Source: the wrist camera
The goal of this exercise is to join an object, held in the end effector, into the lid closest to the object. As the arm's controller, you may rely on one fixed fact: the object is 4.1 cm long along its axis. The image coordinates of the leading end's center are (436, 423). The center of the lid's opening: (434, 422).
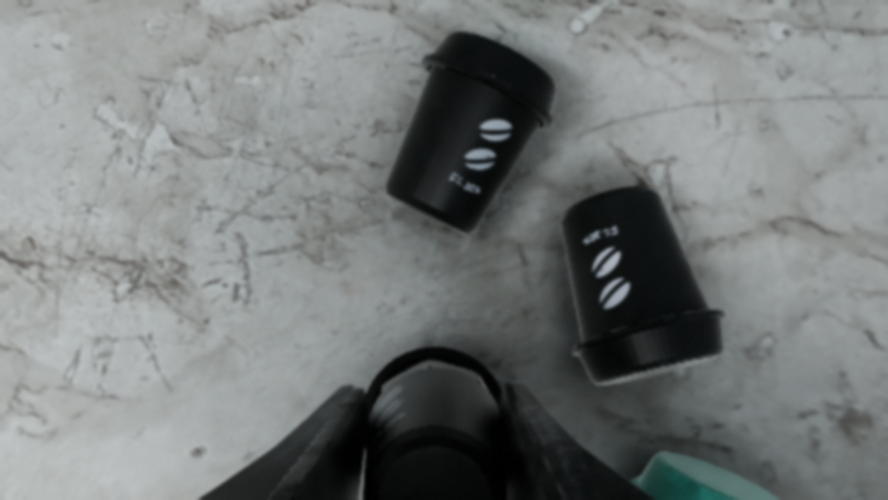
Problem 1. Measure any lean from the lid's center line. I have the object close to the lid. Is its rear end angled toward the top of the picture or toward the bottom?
Bottom
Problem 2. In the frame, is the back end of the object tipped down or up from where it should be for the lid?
down
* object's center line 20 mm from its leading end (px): (435, 455)
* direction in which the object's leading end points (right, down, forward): [-0.01, -0.08, 1.00]
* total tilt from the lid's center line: 12 degrees
